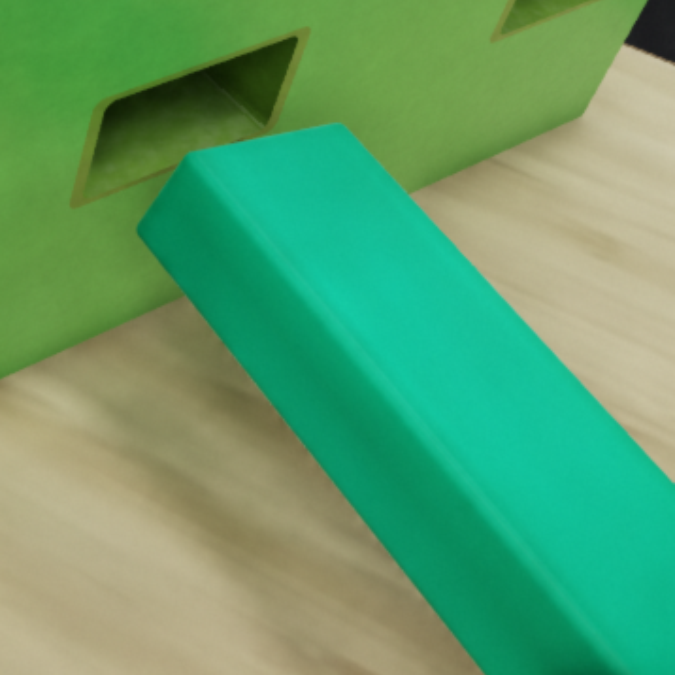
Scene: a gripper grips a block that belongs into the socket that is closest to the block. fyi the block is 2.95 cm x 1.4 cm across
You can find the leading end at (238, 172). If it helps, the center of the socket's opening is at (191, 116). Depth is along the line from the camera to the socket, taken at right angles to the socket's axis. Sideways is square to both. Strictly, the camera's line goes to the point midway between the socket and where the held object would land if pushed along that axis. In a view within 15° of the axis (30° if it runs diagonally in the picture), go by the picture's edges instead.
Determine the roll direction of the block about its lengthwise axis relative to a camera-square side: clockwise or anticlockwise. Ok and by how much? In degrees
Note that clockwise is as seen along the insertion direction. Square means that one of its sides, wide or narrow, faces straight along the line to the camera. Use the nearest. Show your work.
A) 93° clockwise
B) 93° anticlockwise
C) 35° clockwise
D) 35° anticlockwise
Across its leading end, its midline runs from (209, 211) to (267, 131)
Square to the camera, that would run from (193, 209) to (283, 134)
So it's rolled about 35° anticlockwise
=> D

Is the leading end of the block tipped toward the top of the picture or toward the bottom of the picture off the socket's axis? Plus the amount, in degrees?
6° up

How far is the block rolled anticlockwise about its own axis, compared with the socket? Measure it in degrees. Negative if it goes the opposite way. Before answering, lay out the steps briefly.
Across its leading end, its midline runs from (209, 211) to (267, 131)
Matched to the socket, that would run from (218, 208) to (258, 134)
So it's rolled about 13° clockwise
=> -13

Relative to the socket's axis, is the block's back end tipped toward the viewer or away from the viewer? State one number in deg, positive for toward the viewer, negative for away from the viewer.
-5

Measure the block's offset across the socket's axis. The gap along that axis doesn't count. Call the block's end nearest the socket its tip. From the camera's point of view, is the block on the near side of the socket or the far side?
The far side.

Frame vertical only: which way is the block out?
Toward the bottom

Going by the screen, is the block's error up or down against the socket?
The error is down on the screen.

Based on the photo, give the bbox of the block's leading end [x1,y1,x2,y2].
[127, 116, 342, 230]

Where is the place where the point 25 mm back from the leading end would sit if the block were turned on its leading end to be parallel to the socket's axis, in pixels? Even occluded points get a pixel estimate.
(384, 309)

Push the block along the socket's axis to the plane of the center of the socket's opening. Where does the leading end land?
(190, 127)

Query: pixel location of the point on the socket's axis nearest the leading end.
(239, 161)
